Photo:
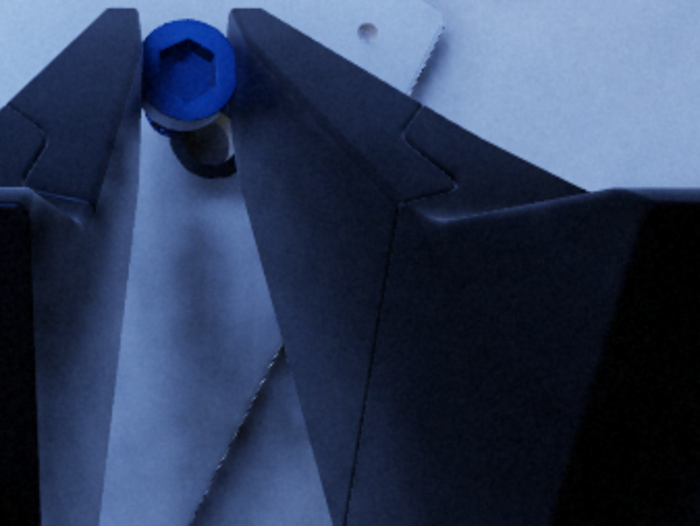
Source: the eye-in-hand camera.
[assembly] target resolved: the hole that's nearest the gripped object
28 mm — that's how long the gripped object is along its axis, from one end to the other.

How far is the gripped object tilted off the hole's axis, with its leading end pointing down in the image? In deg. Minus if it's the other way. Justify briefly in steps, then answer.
Leading end at (170, 109)
20 mm back along its center line: (181, 82)
If it were straight, that would be at (183, 83)
The difference has a component of 0.8 px up in the image
At about 7.68 px/mm, that's 0.8 / 7.68 = 0.1 mm
Its upper end leans asin(0.1 / 20) = 0° that way
Answer: 0
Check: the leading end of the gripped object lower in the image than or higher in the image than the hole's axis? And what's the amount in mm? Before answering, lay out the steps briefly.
Leading end at (170, 109), hole at (210, 136)
Gap along the axis ≈ 8.6 mm
Pushed straight in, it lands at (166, 118)
Its miss has a component of 17.9 px up in the image
Scale that way ≈ 6.32 px/mm
Offset = 17.9 / 6.32 = 2.8 mm
Answer: 2.8 mm higher
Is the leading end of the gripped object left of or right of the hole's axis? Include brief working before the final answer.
Leading end at (170, 109), hole at (210, 136)
Gap along the axis ≈ 8.6 mm
Pushed straight in, it lands at (166, 118)
Its miss has a component of 43.6 px left
Scale that way ≈ 6.25 px/mm
Offset = 43.6 / 6.25 = 7.0 mm
Answer: Left
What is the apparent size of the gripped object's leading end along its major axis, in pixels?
55
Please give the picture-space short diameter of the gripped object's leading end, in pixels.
52
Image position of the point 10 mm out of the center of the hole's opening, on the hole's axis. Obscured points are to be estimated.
(219, 127)
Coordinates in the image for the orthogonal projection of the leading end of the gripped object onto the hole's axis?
(217, 128)
